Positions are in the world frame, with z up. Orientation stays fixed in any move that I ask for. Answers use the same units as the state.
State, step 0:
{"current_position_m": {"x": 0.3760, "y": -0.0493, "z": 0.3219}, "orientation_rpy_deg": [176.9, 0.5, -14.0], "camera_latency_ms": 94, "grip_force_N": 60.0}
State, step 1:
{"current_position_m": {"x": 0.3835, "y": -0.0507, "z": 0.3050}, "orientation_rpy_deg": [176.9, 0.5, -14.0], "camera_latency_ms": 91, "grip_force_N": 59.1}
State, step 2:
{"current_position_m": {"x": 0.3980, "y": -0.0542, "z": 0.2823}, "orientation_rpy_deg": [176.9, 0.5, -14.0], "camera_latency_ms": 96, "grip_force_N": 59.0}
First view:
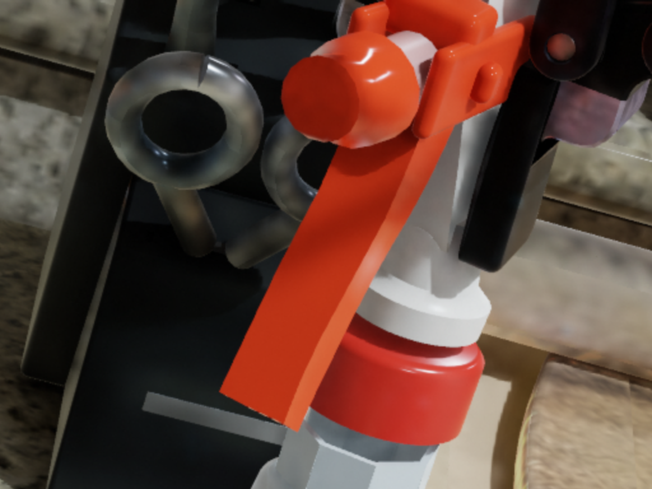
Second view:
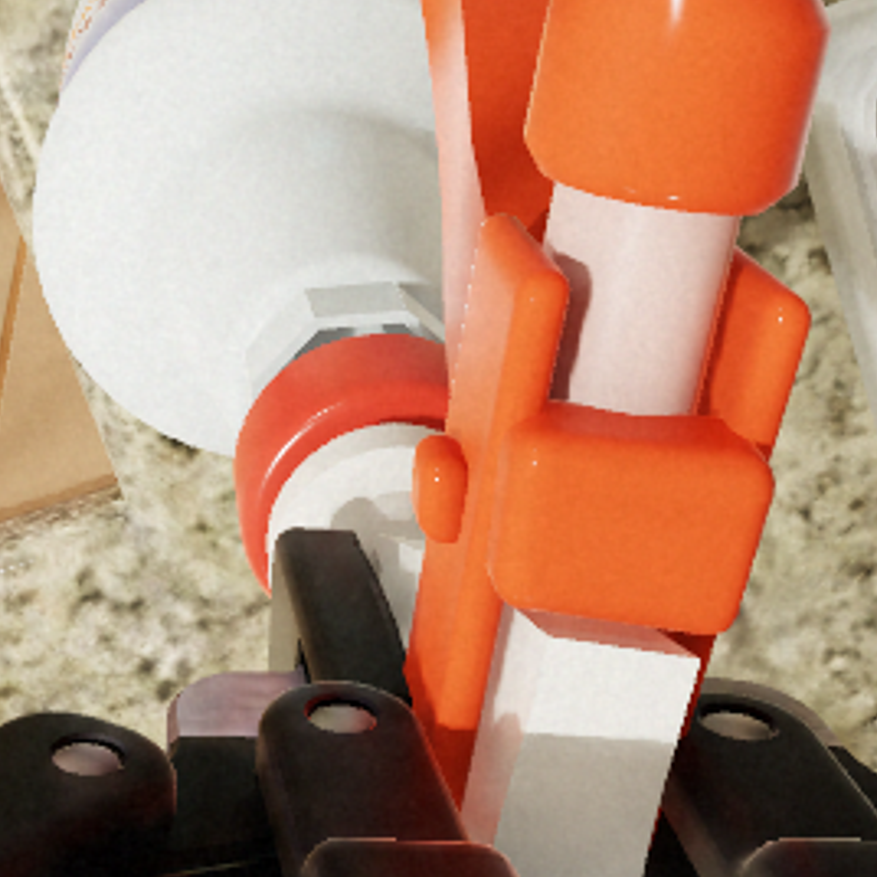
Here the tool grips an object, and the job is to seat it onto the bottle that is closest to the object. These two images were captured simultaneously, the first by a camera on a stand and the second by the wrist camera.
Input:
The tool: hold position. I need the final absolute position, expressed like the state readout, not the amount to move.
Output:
{"x": 0.3980, "y": -0.0542, "z": 0.2823}
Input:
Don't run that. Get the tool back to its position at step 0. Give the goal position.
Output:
{"x": 0.3760, "y": -0.0493, "z": 0.3219}
